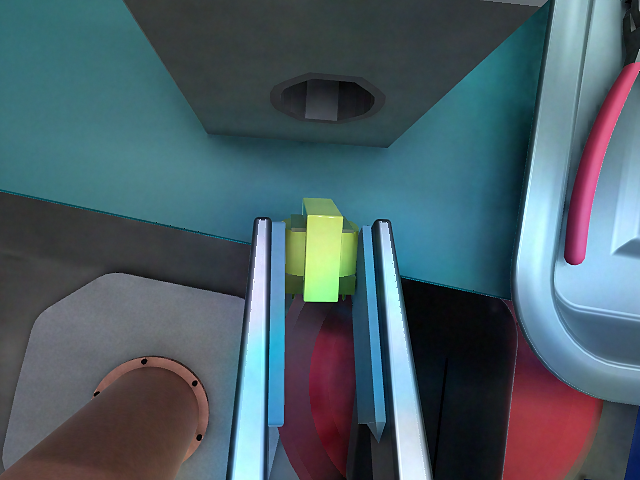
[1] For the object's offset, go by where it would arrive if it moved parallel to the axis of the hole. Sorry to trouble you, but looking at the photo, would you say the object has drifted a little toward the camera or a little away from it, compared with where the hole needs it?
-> away

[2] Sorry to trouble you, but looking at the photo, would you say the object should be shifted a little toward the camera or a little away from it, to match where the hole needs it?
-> toward

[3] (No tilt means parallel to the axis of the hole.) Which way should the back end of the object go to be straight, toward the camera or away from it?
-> Toward the camera, by 15°.

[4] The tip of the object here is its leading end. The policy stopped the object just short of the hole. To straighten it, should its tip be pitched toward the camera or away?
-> Its tip should be pitched away from the camera.

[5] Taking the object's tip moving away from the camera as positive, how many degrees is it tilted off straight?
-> -15°
